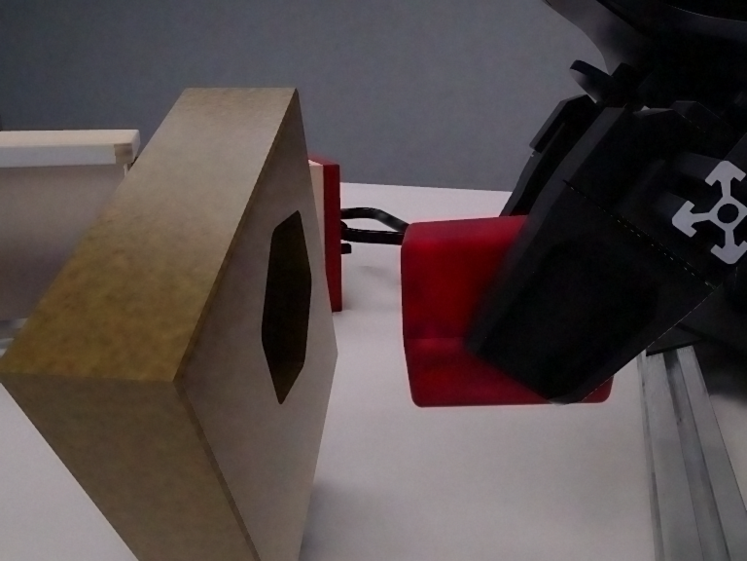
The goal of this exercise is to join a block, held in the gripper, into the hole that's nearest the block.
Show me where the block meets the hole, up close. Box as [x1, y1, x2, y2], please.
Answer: [170, 130, 590, 550]
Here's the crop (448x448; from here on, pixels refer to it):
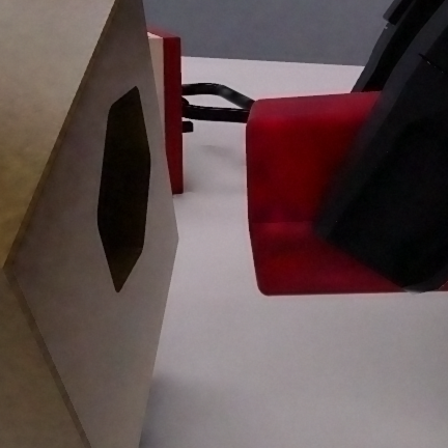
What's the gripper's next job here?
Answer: Tilt the block's back end 5° down in the image, pivoting on its leading end. Then guide it straight in.
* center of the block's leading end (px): [254, 195]
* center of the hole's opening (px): [128, 186]
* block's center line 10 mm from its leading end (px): [300, 193]
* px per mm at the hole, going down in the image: 4.5
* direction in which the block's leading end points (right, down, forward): [-0.99, 0.05, 0.13]
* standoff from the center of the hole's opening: 28.1 mm
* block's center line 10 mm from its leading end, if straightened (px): [300, 197]
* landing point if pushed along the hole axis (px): [127, 190]
